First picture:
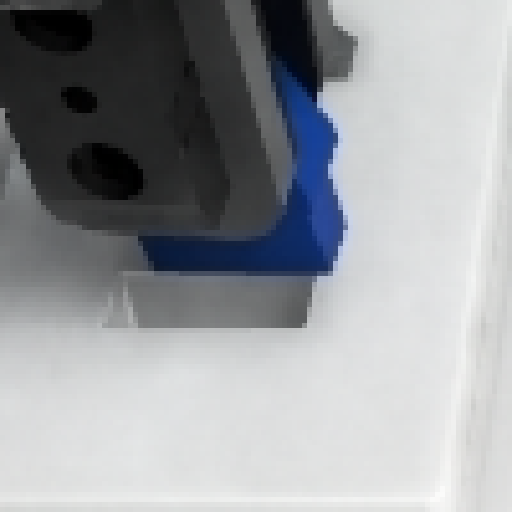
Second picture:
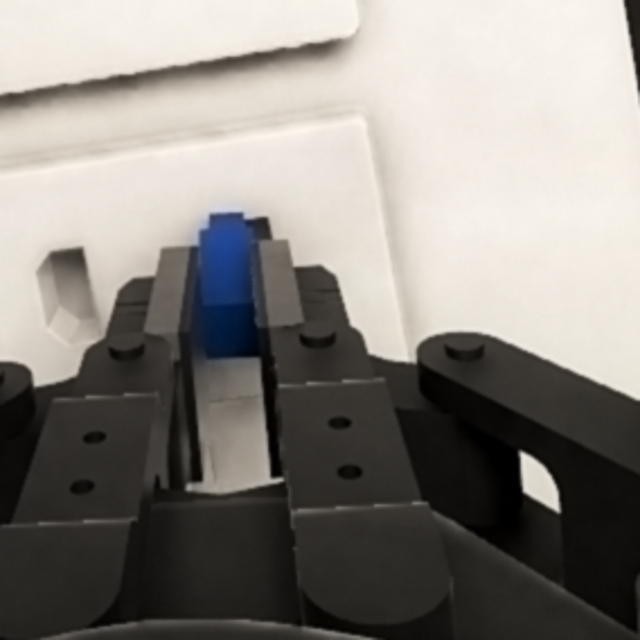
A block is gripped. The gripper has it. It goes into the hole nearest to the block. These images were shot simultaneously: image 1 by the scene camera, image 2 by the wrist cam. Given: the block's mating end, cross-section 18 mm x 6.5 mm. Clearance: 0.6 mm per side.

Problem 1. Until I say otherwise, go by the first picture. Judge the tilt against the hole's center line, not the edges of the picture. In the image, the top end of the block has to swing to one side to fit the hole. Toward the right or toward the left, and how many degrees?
Toward the right, 6°
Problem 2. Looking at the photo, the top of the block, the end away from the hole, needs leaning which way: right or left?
right
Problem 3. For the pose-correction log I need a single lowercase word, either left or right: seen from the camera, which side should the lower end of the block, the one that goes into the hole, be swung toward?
left
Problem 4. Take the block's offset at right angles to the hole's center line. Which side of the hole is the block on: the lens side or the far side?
the far side
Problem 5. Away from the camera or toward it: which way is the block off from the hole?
away
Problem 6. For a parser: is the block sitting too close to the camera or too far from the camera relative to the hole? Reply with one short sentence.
It is too far from the camera.
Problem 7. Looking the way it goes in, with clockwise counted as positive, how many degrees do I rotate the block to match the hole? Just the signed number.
-7
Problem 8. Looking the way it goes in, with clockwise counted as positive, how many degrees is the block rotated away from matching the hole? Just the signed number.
+7
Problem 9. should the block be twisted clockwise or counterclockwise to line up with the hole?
counterclockwise
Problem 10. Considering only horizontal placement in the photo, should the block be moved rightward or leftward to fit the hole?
It should be moved leftward.
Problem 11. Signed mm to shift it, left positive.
5 mm
